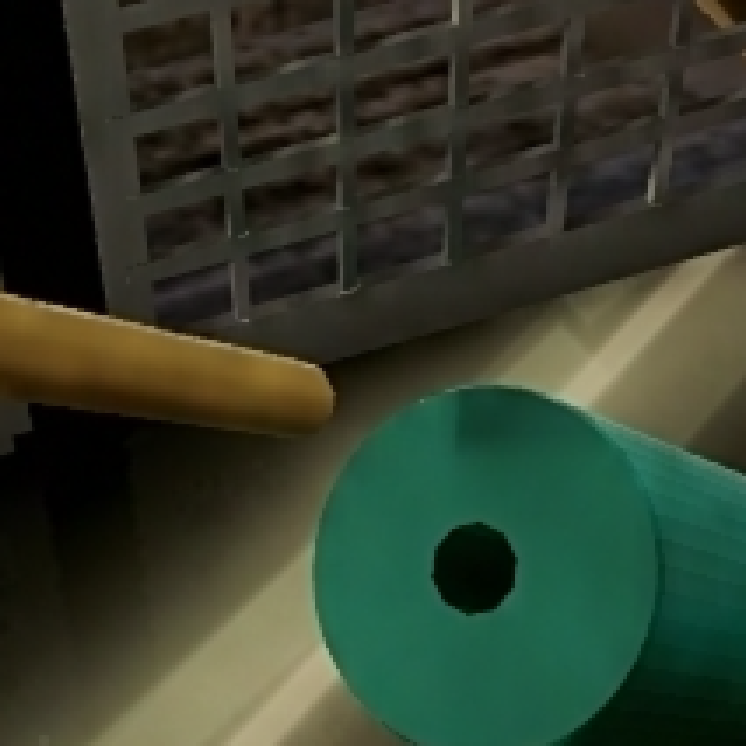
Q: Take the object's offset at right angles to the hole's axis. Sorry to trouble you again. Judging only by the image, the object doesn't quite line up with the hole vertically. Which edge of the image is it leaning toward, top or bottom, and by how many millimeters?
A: Top, 7.4 mm
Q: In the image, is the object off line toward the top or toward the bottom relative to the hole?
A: Toward the top
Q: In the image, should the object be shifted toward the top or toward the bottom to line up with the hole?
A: Toward the bottom
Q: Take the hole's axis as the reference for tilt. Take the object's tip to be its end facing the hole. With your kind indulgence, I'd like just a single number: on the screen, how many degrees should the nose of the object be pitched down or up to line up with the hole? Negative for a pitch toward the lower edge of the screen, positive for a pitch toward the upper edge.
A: -4°
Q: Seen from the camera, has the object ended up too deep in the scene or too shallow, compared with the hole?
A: Too deep
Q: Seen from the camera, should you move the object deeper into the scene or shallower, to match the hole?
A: Shallower
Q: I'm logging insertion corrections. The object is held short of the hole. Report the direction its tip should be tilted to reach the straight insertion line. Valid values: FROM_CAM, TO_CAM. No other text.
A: FROM_CAM
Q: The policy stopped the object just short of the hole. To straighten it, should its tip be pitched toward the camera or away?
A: Its tip should be pitched away from the camera.
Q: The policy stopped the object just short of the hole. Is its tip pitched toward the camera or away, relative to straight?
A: Its tip is pitched toward the camera.
